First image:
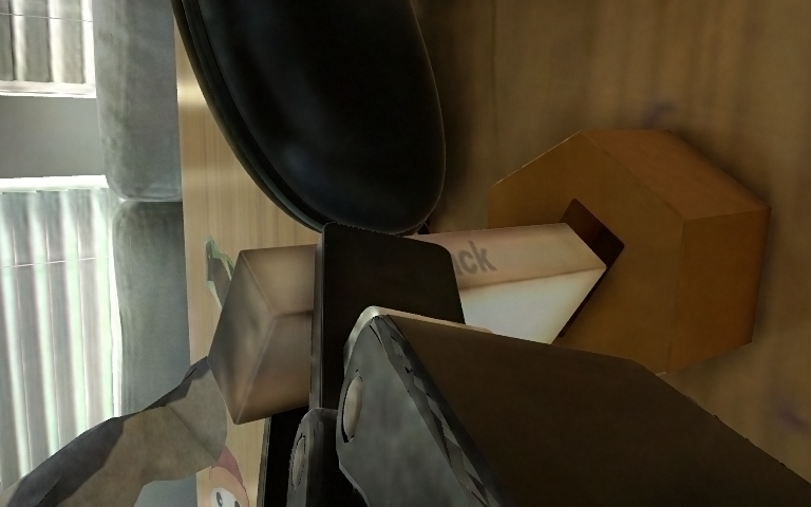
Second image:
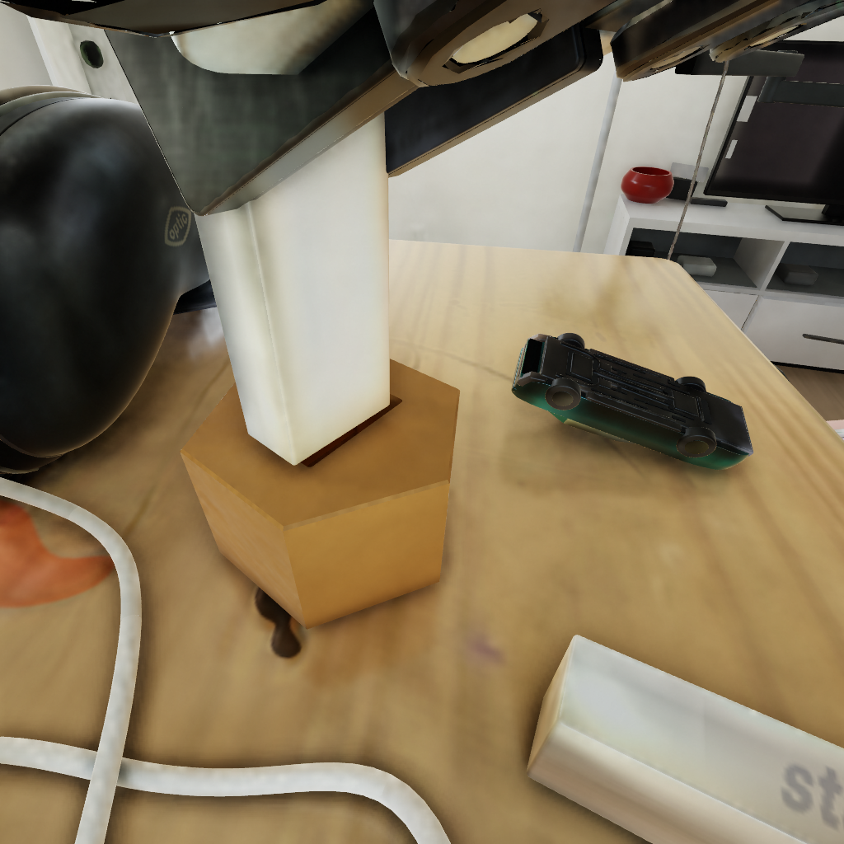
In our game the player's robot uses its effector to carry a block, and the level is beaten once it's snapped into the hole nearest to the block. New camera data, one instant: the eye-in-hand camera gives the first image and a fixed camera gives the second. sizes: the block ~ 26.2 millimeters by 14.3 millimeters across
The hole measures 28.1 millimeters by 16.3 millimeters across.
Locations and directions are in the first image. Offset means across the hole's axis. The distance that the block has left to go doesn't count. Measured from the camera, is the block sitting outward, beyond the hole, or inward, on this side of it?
Outward
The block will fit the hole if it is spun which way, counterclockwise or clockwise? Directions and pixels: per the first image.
counterclockwise
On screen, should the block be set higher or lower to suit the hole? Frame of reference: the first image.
higher
